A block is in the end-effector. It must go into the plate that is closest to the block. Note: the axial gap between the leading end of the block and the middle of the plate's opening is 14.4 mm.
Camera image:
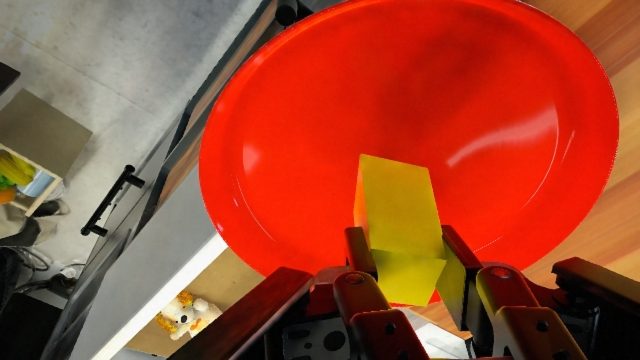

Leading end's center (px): (388, 191)
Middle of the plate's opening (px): (401, 194)
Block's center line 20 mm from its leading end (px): (394, 233)
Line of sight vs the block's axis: 54 degrees
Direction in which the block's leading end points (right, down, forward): [-0.03, -0.79, 0.62]
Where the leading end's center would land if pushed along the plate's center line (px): (384, 168)

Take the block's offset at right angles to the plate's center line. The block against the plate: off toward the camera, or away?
toward the camera

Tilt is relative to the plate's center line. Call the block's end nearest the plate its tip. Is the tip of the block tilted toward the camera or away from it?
toward
